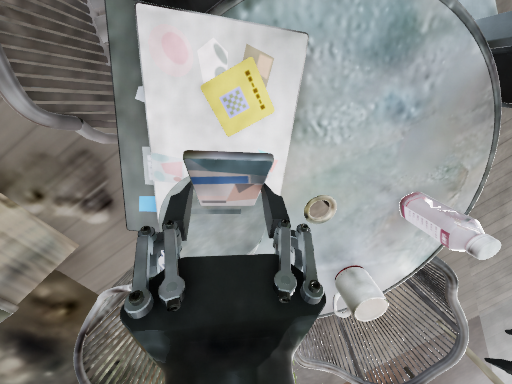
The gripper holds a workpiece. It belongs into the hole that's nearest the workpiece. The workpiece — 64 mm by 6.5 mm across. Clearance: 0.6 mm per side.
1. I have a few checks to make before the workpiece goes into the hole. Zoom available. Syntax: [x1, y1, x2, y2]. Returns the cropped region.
[150, 110, 290, 250]
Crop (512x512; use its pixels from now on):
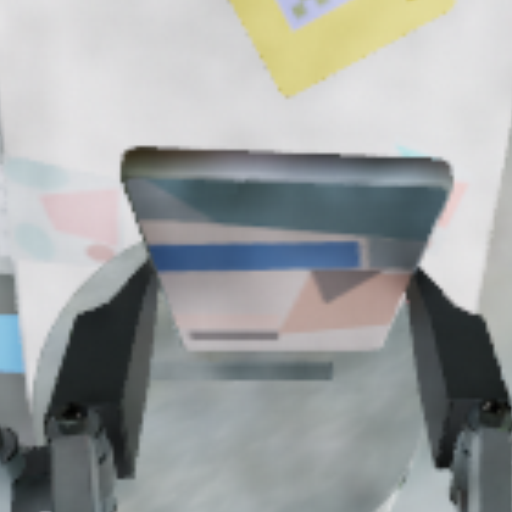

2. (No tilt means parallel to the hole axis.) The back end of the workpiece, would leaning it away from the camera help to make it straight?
Yes

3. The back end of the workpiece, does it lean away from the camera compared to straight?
No

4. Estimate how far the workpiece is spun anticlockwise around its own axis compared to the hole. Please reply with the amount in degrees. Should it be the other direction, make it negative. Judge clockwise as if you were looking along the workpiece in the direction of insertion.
+1

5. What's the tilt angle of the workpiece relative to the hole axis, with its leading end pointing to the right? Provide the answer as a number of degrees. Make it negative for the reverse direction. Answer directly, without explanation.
0

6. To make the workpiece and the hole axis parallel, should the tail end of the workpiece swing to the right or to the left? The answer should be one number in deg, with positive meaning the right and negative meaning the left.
0

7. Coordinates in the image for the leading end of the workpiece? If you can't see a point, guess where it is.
x=283, y=341

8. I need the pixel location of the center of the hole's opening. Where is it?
x=239, y=370

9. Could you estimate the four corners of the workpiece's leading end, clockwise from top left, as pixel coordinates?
x=186, y=331, x=377, y=332, x=378, y=350, x=185, y=351

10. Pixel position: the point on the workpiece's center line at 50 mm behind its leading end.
x=286, y=282

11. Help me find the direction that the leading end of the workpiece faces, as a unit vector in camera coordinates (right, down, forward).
[-0.15, 0.36, 0.92]

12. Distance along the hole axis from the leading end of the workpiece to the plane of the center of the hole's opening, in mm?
Can't tell exactly at this size: roughly 13 to 41 mm. A closer look would settle it.

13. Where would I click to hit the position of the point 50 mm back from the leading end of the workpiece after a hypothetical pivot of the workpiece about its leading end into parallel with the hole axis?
x=284, y=253

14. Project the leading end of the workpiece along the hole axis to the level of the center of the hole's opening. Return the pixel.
x=283, y=372
